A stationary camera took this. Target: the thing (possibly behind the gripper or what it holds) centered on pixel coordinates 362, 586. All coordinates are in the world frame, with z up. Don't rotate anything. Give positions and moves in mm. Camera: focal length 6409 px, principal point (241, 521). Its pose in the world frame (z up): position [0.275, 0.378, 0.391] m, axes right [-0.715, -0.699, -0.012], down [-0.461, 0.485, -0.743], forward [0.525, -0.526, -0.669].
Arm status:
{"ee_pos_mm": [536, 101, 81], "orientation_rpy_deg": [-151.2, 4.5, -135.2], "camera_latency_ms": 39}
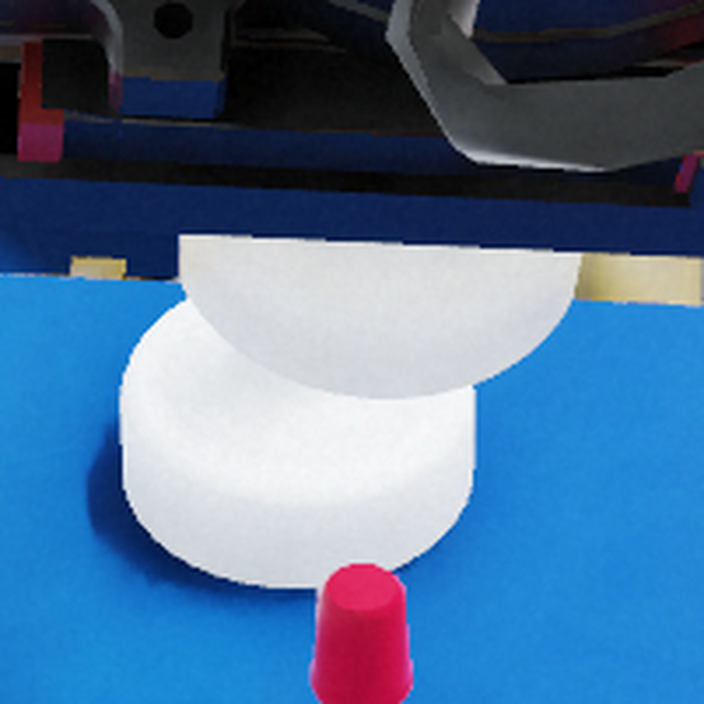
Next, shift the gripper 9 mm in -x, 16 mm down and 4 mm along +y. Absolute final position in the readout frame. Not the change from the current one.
[527, 105, 65]

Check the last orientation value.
[-151.2, 4.5, -135.2]

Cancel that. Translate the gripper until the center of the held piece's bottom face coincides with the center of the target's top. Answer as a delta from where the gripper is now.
[2, -1, -39]
